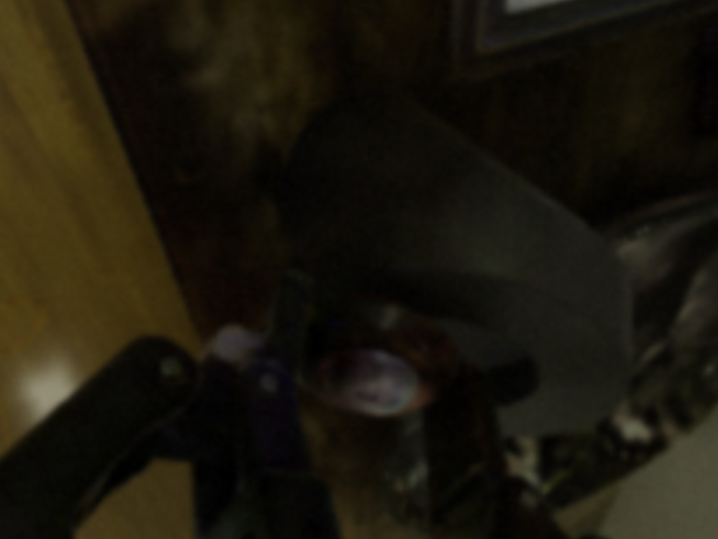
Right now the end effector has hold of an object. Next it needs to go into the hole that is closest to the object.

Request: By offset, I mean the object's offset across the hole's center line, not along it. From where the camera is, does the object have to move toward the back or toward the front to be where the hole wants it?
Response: back
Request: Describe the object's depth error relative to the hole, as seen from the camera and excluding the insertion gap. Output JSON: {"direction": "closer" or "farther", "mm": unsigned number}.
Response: {"direction": "closer", "mm": 22.7}
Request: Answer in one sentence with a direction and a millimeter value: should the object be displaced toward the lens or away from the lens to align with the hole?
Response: It should be displaced 22.7 mm away from the lens.
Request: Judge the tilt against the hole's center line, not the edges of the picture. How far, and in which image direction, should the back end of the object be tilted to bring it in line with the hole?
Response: 4° to the left
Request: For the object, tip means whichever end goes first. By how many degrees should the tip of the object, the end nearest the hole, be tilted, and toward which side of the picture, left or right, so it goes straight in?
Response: 4° to the right
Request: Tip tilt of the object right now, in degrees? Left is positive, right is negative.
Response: +4°
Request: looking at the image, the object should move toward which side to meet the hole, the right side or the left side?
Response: the right side
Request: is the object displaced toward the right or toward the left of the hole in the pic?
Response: toward the left
